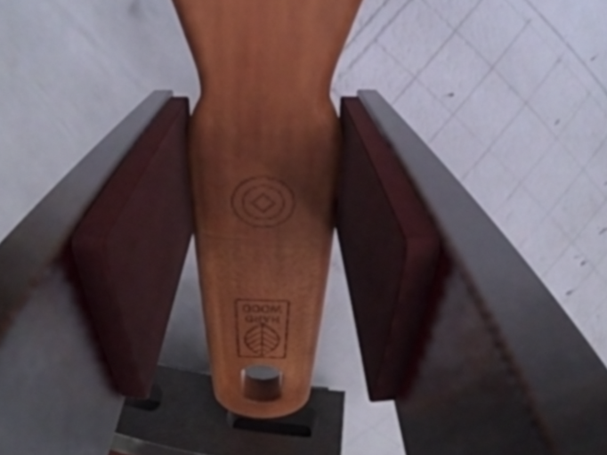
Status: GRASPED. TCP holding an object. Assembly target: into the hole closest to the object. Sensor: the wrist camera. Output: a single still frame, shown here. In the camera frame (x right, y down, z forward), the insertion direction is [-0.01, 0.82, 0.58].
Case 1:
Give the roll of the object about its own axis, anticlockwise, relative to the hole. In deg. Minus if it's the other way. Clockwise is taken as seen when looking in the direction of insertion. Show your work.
Across its leading end, its midline runs from [240, 407] to [282, 408]
Matched to the hole, that would run from [241, 405] to [282, 410]
So it's rolled about 6° anticlockwise
Answer: +6
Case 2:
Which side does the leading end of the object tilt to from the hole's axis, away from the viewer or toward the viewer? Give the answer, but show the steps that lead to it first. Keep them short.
If it were straight, the object would be seen about 17° from end-on
It's seen about 27° from end-on
Its rear end leans 27 - 17 = 10° away from the viewer, so its leading end points toward the viewer
Answer: toward
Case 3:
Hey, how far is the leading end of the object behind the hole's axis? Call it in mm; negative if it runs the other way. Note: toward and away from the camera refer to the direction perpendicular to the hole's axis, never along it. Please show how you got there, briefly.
Leading end at [261, 408], hole at [272, 418]
Gap along the axis ≈ 3.2 mm
Pushed straight in, it lands at [261, 411]
Its miss has a component of 6.7 px away from the viewer
Scale that way ≈ 3.08 px/mm
Offset = 6.7 / 3.08 = 2.2 mm
Answer: +2.2
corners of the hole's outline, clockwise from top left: [230, 397], [319, 408], [316, 438], [224, 427]
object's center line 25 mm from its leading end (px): [262, 363]
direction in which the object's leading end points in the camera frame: [-0.01, 0.90, 0.43]
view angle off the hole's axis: 16°
